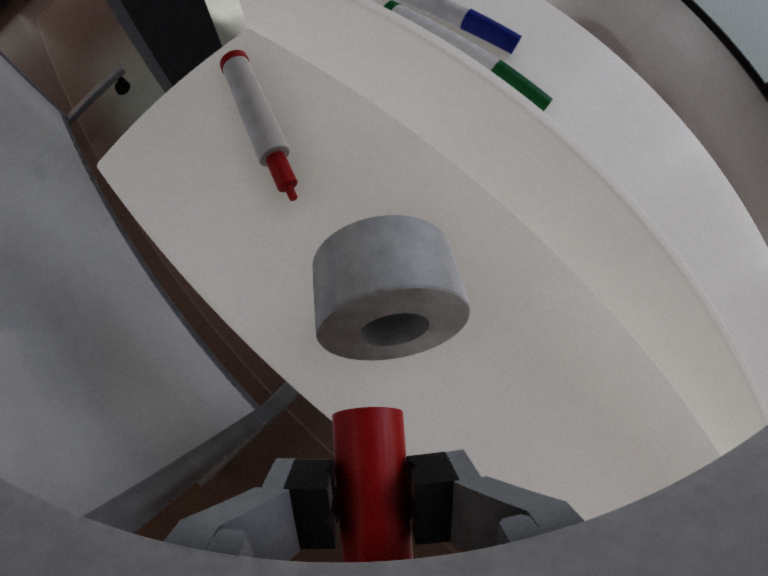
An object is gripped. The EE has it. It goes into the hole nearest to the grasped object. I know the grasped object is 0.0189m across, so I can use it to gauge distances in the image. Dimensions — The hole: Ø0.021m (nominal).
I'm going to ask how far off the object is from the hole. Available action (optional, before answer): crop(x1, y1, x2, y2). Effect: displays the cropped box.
crop(120, 146, 550, 576)
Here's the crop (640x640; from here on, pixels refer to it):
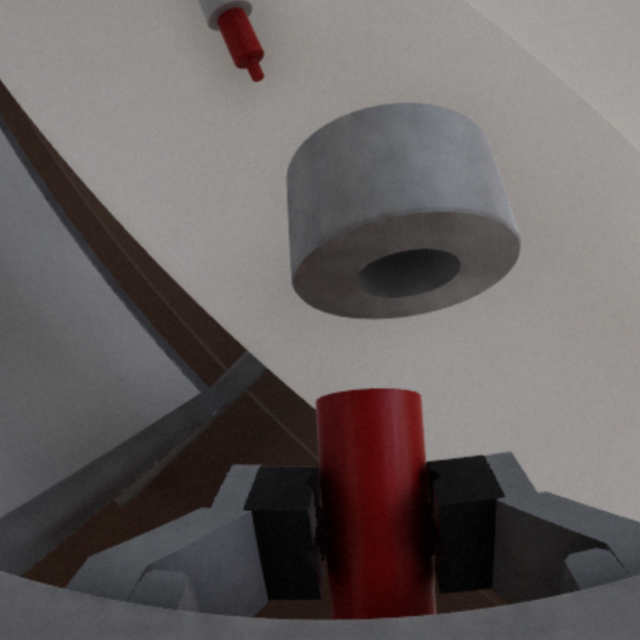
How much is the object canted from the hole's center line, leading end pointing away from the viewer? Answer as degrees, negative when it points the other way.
0
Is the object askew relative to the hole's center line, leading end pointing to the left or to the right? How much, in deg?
right, 4 degrees
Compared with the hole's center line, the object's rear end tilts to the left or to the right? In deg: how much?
left, 4 degrees
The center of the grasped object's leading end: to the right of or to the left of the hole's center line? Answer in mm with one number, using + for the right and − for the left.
-11.2
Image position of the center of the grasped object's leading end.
[368, 400]
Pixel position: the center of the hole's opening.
[408, 275]
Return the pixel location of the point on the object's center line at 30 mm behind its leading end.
[380, 566]
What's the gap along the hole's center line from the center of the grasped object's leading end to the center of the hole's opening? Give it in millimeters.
24.1 mm
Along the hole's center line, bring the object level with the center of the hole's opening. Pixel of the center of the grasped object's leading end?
[352, 281]
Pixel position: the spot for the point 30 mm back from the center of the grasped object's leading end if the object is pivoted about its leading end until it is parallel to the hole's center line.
[393, 565]
